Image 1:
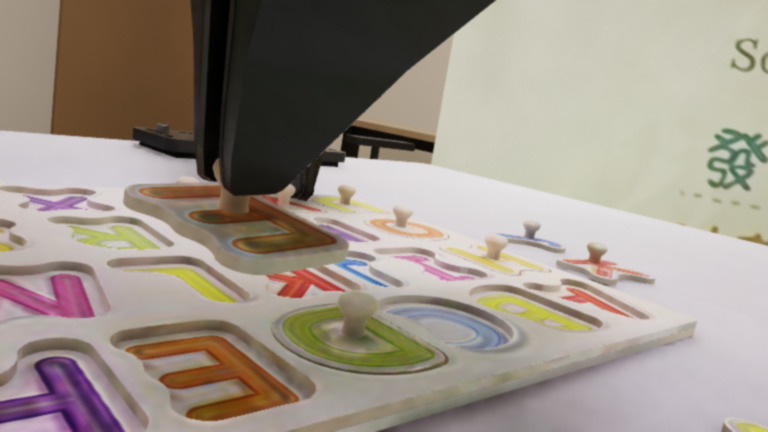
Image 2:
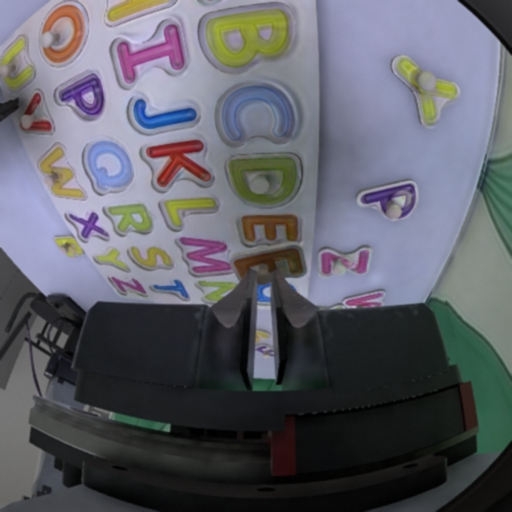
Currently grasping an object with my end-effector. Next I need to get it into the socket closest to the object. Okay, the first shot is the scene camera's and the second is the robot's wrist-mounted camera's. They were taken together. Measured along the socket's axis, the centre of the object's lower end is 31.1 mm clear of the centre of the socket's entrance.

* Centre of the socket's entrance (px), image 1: (211, 361)
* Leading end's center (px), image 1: (234, 228)
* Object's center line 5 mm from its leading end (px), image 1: (238, 206)
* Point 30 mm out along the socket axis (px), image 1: (228, 231)
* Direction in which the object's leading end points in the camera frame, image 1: [-0.23, 0.94, 0.25]
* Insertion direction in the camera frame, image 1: [-0.17, 0.97, 0.17]
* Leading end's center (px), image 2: (269, 264)
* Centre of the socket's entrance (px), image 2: (269, 231)
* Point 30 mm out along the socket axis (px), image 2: (266, 263)
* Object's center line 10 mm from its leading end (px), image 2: (269, 276)
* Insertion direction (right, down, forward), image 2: [0.11, -0.73, 0.68]
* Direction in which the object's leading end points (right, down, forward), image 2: [0.01, -0.73, 0.69]
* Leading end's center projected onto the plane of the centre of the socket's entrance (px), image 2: (272, 231)
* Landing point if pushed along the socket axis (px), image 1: (217, 364)

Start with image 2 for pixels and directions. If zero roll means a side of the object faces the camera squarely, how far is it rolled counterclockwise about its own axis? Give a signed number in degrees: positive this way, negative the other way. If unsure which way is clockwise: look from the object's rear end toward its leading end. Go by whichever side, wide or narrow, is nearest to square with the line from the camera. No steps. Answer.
13

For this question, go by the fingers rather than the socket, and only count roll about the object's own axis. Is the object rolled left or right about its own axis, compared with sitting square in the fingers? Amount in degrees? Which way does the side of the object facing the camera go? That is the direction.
Left, 15°

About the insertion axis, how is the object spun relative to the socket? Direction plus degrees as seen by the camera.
CCW 9°

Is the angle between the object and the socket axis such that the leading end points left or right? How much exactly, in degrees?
Left, 6°

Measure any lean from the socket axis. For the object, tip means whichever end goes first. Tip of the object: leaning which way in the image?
Left

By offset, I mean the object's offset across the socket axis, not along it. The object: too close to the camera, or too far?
Too close

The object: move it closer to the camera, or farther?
Farther

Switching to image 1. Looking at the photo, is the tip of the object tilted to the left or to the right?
To the left.

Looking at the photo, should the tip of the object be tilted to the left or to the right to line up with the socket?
To the right.
